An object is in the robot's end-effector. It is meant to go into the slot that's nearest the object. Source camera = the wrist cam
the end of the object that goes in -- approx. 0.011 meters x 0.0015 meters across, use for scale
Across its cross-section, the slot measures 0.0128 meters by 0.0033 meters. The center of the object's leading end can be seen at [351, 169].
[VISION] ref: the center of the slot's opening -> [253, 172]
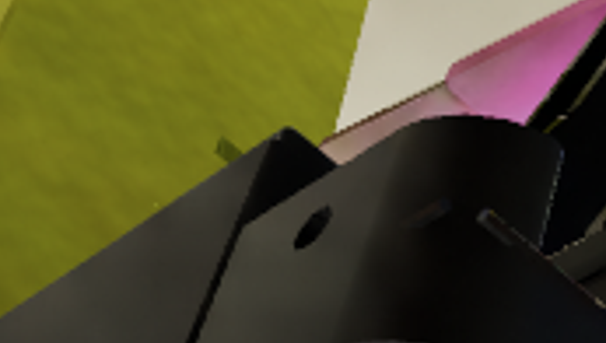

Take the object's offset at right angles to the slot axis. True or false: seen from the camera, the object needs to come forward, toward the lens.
True

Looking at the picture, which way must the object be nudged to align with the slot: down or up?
Up

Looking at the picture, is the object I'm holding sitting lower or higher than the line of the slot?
lower

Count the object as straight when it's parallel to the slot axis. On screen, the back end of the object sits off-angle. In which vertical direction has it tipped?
Down

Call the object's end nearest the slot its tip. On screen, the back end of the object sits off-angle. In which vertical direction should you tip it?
Up

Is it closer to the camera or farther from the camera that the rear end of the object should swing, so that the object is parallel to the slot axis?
Farther

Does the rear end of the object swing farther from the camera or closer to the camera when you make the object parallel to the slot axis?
Farther
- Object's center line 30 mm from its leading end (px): [508, 96]
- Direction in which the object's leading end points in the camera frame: [-0.68, 0.34, 0.65]

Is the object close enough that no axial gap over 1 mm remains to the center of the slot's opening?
No
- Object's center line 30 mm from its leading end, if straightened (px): [531, 70]
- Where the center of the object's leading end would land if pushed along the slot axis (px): [284, 205]
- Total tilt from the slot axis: 13°
